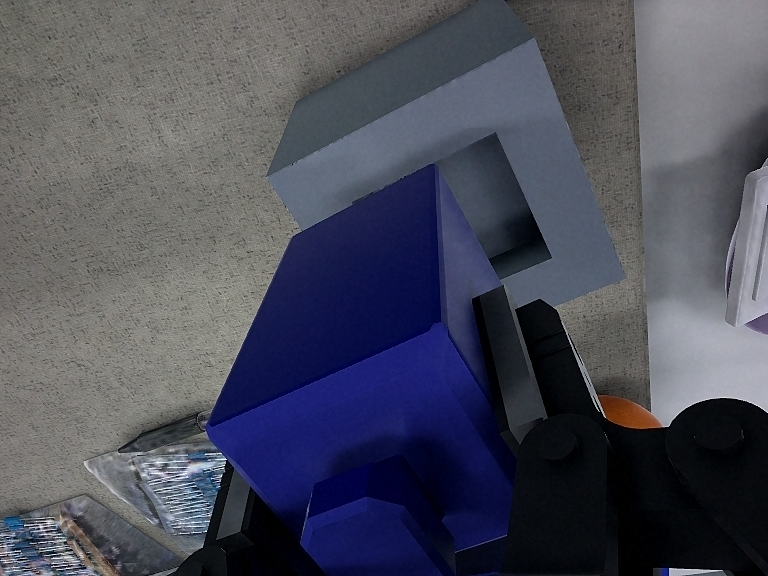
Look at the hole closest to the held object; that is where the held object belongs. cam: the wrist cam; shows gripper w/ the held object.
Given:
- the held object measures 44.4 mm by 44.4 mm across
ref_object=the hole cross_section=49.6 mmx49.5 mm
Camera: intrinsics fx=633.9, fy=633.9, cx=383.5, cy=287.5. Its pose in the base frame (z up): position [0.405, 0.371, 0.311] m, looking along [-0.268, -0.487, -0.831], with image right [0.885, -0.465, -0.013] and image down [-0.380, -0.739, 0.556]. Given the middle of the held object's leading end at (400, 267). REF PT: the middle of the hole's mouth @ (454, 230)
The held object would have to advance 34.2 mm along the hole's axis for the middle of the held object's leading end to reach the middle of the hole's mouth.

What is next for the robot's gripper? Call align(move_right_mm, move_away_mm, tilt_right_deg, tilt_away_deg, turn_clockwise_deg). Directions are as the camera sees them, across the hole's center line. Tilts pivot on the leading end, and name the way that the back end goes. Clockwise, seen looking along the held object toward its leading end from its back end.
align(16.9, 9.3, 2, 6, 2)
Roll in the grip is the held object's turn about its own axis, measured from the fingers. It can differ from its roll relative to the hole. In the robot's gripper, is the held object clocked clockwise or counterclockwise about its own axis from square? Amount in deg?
0 deg
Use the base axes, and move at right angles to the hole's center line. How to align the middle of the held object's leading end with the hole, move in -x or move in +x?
+x
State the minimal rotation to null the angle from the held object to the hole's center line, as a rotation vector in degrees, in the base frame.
[6, 0, 0]
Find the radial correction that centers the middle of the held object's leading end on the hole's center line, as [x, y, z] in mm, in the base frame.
[12.5, -14.7, 0.0]
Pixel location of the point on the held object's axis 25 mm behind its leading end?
(397, 314)
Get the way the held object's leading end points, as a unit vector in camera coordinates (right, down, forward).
[0.06, -0.48, 0.88]
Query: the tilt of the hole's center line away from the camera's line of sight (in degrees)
29 deg
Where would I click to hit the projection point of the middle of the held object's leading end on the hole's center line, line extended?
(464, 289)
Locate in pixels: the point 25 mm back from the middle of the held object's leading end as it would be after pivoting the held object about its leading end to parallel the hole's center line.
(401, 322)
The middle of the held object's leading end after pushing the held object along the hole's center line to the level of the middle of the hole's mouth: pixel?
(399, 210)
